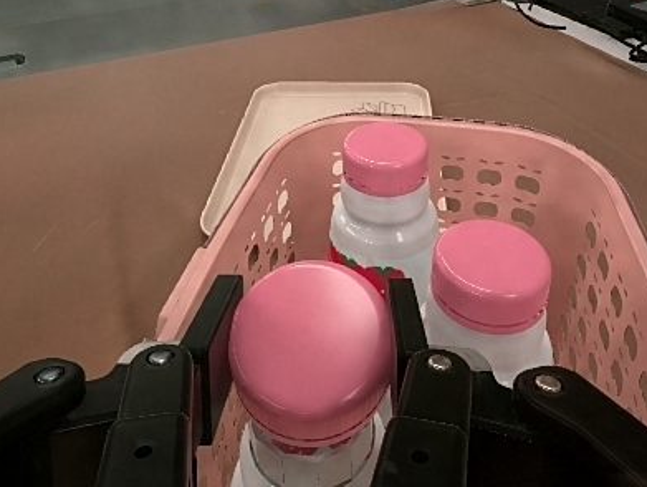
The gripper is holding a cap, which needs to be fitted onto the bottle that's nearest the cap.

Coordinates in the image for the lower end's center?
(313, 359)
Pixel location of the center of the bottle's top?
(309, 397)
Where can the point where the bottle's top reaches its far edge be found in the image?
(306, 344)
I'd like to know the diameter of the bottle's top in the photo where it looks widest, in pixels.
128 px
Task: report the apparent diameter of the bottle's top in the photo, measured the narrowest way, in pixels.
115 px
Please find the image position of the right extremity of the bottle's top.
(372, 390)
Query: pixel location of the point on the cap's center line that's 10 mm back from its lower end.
(311, 340)
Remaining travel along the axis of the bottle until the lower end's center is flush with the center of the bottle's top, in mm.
16.5 mm
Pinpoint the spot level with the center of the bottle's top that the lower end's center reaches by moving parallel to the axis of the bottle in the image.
(316, 402)
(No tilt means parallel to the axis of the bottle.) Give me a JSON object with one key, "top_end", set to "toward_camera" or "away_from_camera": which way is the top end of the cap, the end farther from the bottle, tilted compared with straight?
{"top_end": "toward_camera"}
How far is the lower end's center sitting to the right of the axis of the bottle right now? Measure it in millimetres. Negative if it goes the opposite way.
+1.5
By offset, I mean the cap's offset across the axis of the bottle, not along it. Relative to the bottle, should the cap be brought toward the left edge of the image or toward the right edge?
It should be brought toward the left edge.
